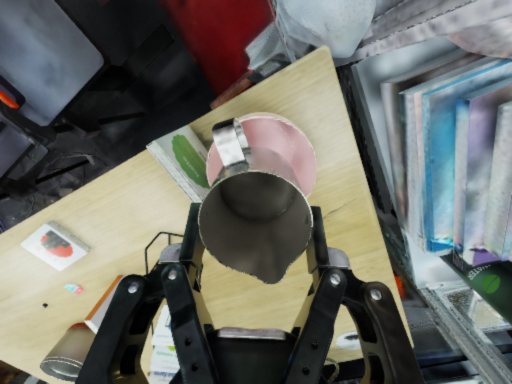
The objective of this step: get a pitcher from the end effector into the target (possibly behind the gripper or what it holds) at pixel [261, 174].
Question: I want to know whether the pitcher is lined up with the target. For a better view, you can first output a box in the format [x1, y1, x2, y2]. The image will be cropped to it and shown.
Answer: [160, 70, 370, 280]
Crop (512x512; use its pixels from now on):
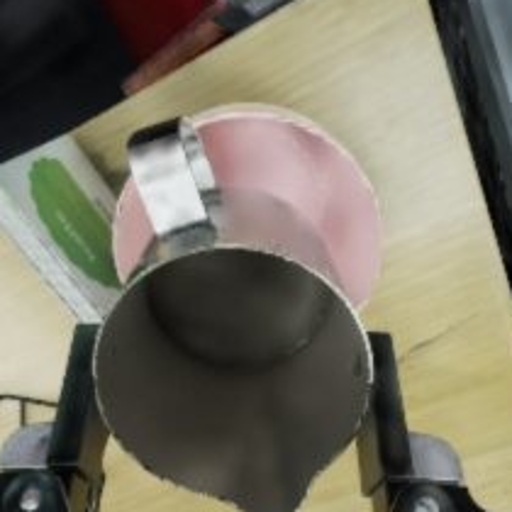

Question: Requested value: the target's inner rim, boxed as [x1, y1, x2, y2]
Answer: [116, 118, 380, 362]

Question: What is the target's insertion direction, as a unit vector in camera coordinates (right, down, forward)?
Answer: [0.03, -0.46, 0.89]

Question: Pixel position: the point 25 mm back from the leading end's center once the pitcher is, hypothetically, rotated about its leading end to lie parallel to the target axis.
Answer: (234, 313)

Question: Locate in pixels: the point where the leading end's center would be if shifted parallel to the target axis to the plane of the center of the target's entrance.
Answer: (238, 253)

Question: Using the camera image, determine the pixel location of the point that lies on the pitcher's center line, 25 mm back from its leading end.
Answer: (235, 304)

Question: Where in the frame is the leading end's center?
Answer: (236, 283)

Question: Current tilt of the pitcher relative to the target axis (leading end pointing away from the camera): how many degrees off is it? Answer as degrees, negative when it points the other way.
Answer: 9

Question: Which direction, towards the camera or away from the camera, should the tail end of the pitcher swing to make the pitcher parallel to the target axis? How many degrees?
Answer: 9 degrees away

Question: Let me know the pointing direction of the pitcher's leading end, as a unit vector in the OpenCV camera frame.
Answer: [0.02, -0.32, 0.95]

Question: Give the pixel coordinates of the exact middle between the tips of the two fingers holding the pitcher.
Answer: (234, 321)

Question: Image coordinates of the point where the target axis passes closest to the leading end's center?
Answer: (246, 285)
